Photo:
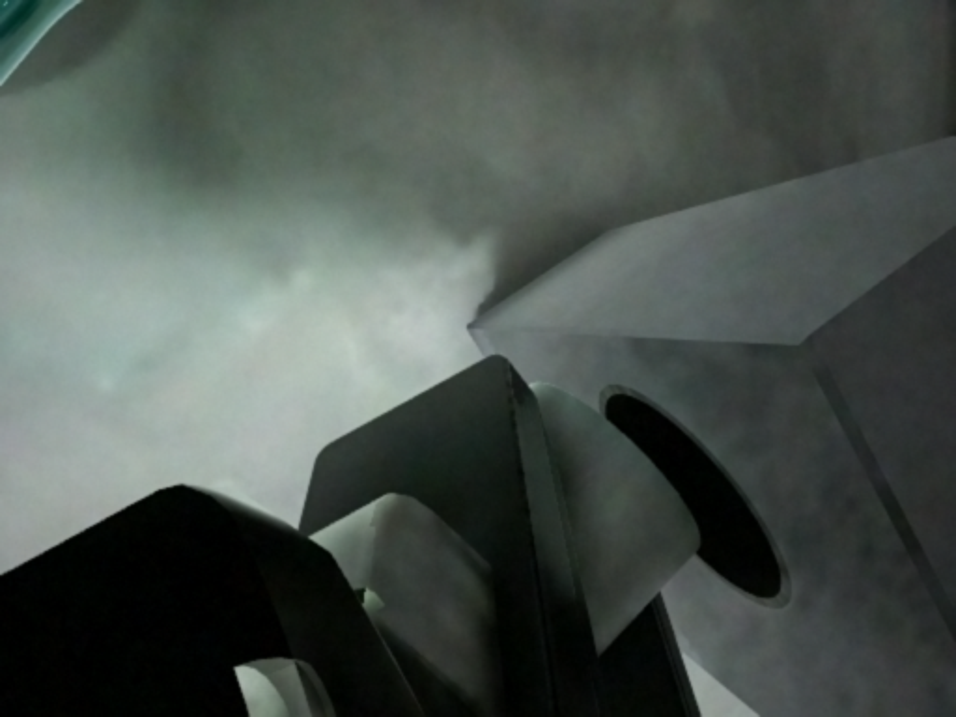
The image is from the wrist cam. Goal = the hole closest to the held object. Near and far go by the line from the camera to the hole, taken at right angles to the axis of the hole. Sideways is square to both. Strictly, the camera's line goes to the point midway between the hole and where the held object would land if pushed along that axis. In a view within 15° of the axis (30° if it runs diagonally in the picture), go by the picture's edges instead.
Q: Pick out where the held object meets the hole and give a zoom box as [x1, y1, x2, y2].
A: [380, 190, 890, 700]
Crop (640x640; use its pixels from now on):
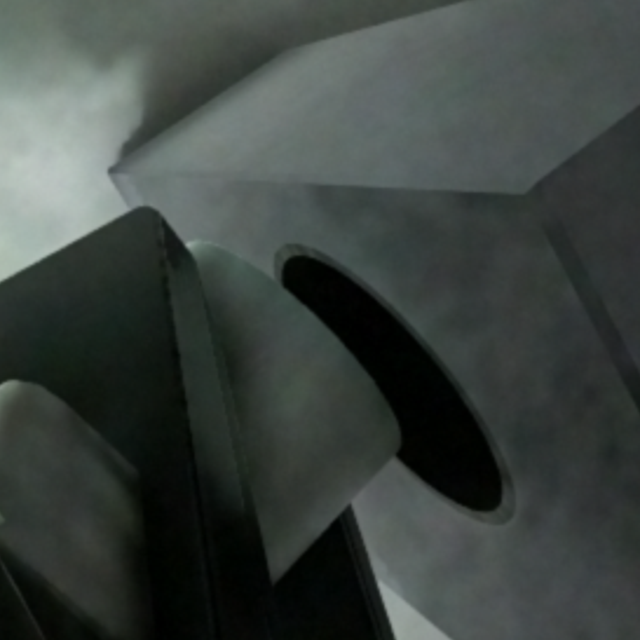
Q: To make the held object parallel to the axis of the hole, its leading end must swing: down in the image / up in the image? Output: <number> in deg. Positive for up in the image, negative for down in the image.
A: -8
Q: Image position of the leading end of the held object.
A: (286, 345)
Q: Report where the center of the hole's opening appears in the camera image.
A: (381, 381)
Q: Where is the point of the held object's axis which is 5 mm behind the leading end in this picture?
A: (243, 389)
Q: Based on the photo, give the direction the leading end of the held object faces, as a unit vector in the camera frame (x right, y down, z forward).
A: [0.72, -0.65, 0.23]
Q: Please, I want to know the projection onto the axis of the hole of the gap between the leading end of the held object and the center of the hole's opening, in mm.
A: 4.3
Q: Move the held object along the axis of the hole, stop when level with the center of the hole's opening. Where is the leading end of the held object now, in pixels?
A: (328, 314)
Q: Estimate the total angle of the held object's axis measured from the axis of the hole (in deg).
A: 8
